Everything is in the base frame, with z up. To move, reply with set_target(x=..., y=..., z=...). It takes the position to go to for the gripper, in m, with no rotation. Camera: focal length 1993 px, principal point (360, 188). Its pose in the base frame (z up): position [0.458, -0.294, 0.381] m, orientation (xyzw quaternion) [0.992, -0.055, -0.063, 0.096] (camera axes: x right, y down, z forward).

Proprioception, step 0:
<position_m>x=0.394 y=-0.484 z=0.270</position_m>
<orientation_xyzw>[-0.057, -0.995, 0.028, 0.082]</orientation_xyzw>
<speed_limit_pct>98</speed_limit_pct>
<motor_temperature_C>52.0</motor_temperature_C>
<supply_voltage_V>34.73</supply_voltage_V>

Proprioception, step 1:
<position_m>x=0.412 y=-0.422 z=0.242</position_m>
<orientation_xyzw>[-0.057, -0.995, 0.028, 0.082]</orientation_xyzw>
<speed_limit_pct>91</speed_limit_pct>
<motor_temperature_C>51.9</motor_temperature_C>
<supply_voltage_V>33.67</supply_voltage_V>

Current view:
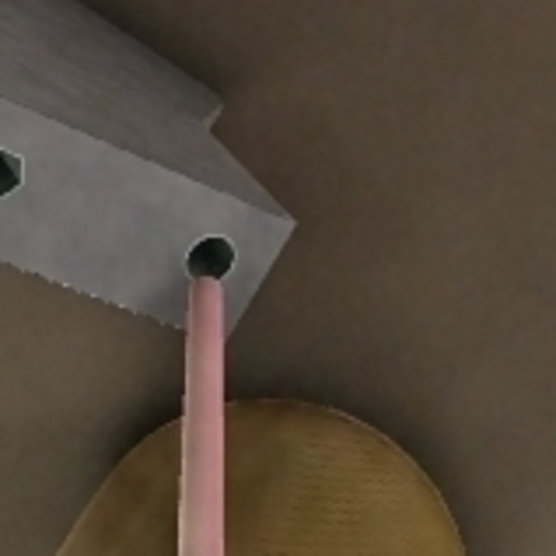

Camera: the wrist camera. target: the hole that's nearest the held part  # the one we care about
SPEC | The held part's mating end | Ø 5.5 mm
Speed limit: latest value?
91%
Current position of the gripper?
x=0.412 y=-0.422 z=0.242
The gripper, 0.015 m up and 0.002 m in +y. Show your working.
Now at x=0.412 y=-0.422 z=0.242
Move by x=0.000 y=0.002 z=0.015
x: 0.412 + 0.000 = 0.412
y: -0.422 + 0.002 = -0.420
z: 0.242 + 0.015 = 0.257
So: set_target(x=0.412, y=-0.420, z=0.257)
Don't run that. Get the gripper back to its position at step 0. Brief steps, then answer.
Now at x=0.412 y=-0.422 z=0.242
Move by x=-0.018 y=-0.062 z=0.028
x: 0.412 - 0.018 = 0.394
y: -0.422 - 0.062 = -0.484
z: 0.242 + 0.028 = 0.270
So: set_target(x=0.394, y=-0.484, z=0.270)
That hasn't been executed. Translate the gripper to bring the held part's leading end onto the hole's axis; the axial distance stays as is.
set_target(x=0.414, y=-0.420, z=0.241)
